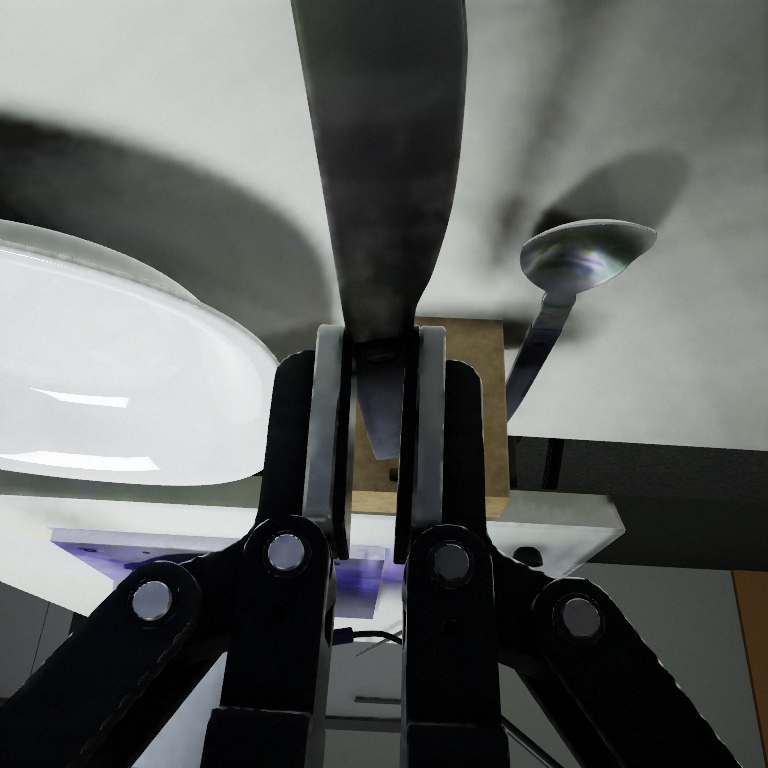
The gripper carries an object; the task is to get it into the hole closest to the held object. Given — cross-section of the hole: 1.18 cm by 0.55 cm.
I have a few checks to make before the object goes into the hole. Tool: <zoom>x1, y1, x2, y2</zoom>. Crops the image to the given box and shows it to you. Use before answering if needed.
<zoom>320, 410, 440, 530</zoom>
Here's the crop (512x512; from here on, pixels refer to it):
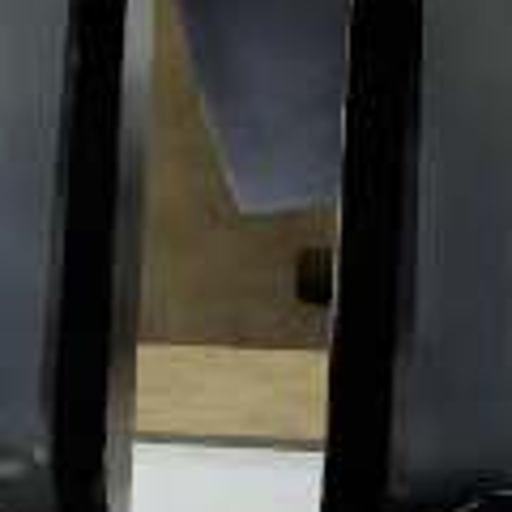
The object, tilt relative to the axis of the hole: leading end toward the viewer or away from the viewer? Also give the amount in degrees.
Away, 11°
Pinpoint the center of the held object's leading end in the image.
(293, 188)
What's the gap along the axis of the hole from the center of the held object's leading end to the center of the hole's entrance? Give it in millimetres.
18.2 mm
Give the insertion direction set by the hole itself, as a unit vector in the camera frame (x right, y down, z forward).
[-0.01, 0.45, 0.89]
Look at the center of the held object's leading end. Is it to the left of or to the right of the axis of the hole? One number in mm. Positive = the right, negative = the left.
-6.6
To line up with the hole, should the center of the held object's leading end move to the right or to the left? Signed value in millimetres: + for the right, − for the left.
+6.6
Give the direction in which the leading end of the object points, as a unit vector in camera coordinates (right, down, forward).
[0.02, 0.28, 0.96]
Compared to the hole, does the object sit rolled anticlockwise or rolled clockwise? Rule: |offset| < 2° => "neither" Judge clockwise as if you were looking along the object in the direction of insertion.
Anticlockwise
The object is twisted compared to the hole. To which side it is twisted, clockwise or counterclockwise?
Counterclockwise
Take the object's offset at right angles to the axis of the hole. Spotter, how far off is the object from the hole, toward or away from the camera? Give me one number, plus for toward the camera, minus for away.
-0.8 mm
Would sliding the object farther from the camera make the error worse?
Yes
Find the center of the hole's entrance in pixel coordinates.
(364, 281)
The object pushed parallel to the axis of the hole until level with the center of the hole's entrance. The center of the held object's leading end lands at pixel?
(289, 264)
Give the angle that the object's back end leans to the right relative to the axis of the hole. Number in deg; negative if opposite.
-1
